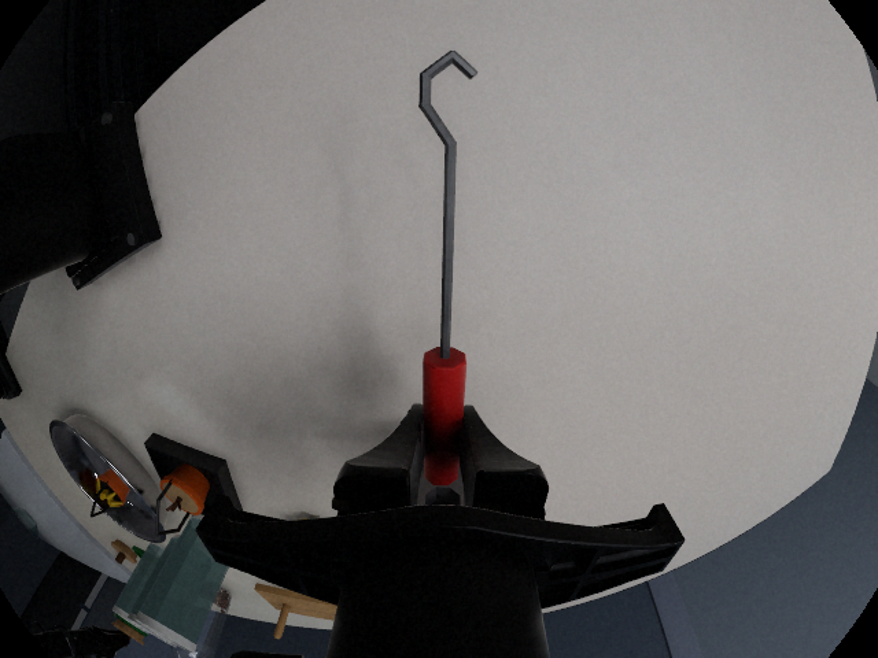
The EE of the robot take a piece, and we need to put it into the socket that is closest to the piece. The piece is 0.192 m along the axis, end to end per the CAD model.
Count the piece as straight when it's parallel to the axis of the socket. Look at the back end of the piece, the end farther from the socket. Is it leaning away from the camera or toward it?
Toward it
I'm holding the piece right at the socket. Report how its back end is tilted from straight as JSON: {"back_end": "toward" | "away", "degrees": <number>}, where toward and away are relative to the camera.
{"back_end": "toward", "degrees": 2}
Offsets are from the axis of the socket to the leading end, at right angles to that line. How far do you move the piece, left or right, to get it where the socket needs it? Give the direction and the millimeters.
2.0 mm right
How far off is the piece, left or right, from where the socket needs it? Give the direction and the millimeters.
2.0 mm left
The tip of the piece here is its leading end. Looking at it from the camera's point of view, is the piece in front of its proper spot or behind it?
behind
